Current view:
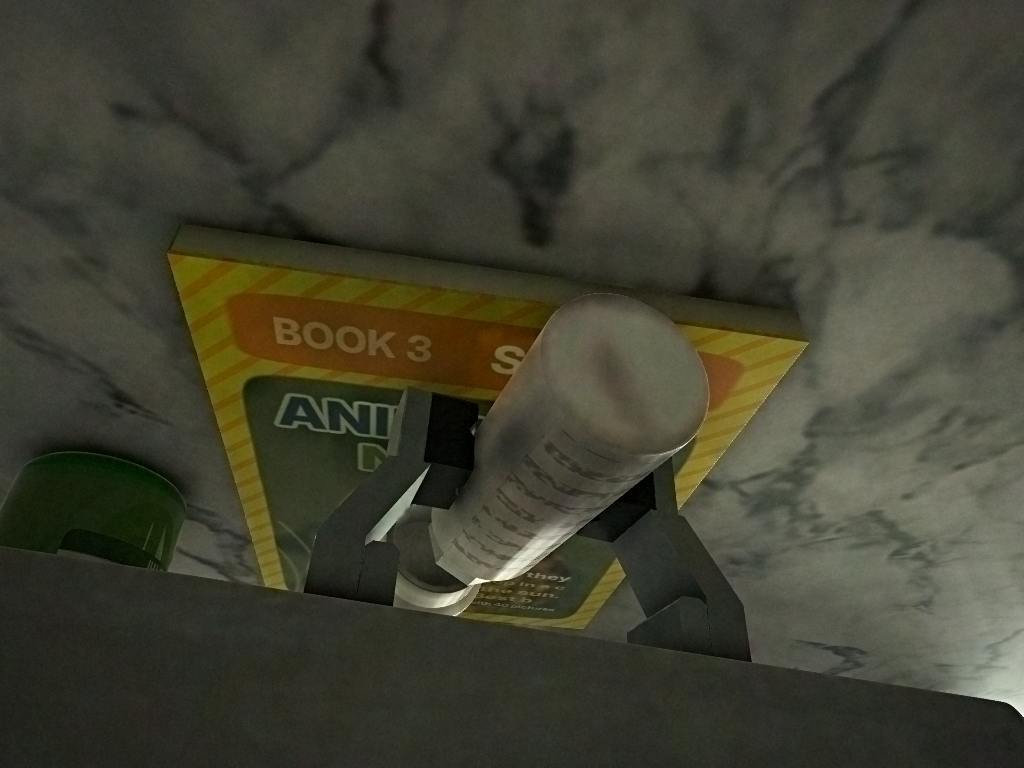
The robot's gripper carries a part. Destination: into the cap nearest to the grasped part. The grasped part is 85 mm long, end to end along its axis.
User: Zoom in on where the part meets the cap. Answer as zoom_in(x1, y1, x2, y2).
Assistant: zoom_in(230, 270, 690, 730)
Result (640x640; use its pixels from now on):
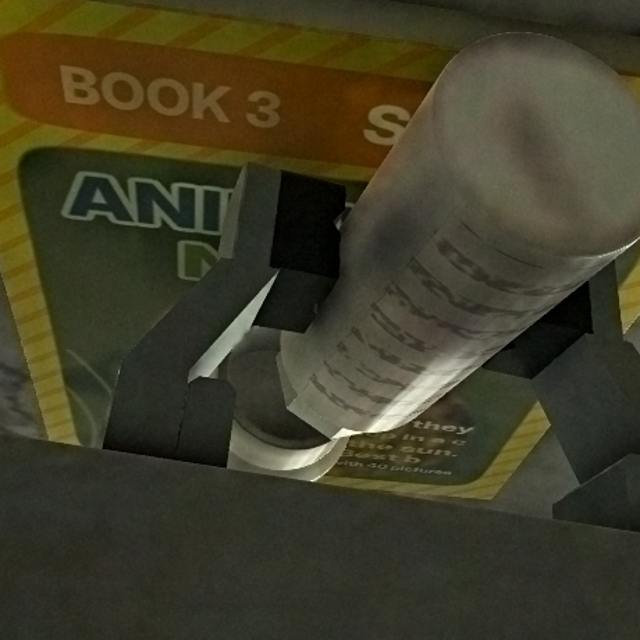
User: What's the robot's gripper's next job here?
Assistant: Swing the part's tail end 7 deg toward the top of the picture, pivoting on its leading end. Move the part 4.8 mm left and 6.0 mm toward the top of the picture. Then push it straight in.
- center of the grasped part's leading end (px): [340, 373]
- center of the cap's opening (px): [291, 377]
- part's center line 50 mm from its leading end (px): [442, 261]
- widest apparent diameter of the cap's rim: 131 px
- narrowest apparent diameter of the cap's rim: 118 px
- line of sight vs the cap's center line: 29 deg
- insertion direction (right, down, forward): [-0.34, 0.58, 0.74]
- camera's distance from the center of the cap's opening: 20.0 cm
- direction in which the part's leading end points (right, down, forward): [-0.32, 0.48, 0.81]
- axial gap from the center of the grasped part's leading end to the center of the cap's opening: 16.8 mm
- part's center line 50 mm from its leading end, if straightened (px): [446, 225]
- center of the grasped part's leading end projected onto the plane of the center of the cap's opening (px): [313, 409]
